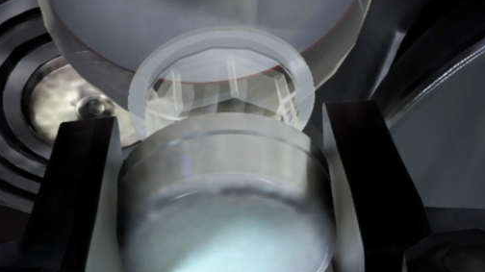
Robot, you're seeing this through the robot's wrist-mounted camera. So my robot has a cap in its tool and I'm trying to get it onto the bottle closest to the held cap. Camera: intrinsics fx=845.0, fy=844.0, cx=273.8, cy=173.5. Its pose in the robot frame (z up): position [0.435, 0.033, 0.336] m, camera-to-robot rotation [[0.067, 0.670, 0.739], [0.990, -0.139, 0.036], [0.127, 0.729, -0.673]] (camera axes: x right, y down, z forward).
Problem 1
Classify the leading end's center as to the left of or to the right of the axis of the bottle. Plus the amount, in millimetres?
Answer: 1.0 mm left
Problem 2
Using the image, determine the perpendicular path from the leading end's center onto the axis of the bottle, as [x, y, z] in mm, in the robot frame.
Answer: [5.5, 0.8, 0.0]
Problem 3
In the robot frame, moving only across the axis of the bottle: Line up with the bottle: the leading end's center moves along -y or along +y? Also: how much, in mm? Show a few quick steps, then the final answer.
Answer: Move right ≈ 1.0 mm, along [0.03, 1.00, 0.00]
Move to the far side ≈ 5.5 mm, along [1.00, -0.03, 0.00]
y: 1.0 × 1.0 + 5.5 × -0.03 = 0.8 mm
Final answer: 0.8 mm +y
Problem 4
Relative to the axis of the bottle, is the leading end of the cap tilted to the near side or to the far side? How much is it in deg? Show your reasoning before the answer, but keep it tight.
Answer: If it were straight, the cap would be seen about 48° from end-on
It's seen about 49° from end-on
Its back end leans 49 - 48 = 1° to the far side, so its leading end points to the near side
Final answer: 1° to the near side
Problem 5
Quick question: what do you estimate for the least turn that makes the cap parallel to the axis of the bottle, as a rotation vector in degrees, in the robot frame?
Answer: [-1, 0, 0]
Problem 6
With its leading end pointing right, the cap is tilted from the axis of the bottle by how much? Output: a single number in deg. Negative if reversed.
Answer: 1
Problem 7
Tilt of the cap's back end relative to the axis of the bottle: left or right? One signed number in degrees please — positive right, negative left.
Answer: -1
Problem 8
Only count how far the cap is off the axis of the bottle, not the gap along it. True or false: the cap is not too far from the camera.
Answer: True
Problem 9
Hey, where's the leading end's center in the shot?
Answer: [223, 188]
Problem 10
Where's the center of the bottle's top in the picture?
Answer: [226, 149]
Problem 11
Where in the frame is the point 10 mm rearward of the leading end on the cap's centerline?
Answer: [228, 248]
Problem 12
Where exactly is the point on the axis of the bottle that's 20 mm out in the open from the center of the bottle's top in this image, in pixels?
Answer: [239, 257]
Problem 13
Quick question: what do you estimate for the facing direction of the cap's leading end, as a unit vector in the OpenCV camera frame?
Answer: [-0.10, -0.74, 0.67]
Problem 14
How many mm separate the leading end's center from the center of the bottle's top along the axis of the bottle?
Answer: 12.4 mm
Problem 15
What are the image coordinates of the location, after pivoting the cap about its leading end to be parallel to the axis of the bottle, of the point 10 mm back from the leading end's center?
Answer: [230, 247]
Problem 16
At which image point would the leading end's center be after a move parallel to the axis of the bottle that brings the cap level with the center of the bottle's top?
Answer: [215, 123]
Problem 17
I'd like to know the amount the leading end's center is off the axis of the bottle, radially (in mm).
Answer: 5.6
